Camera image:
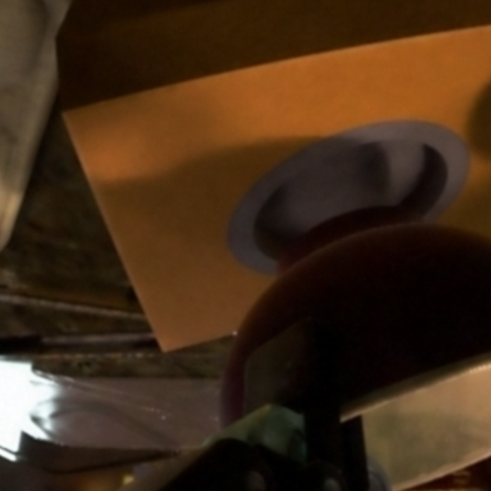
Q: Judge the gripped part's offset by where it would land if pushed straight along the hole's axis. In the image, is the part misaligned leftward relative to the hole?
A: Yes
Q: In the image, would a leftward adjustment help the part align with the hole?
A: No
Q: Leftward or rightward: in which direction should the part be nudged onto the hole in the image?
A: Rightward
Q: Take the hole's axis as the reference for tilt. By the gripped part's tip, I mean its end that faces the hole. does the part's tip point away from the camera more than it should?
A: yes
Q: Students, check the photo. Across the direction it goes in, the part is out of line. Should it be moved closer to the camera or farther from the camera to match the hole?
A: Farther
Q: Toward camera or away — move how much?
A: 4.2 mm away from the camera.
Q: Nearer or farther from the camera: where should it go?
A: farther
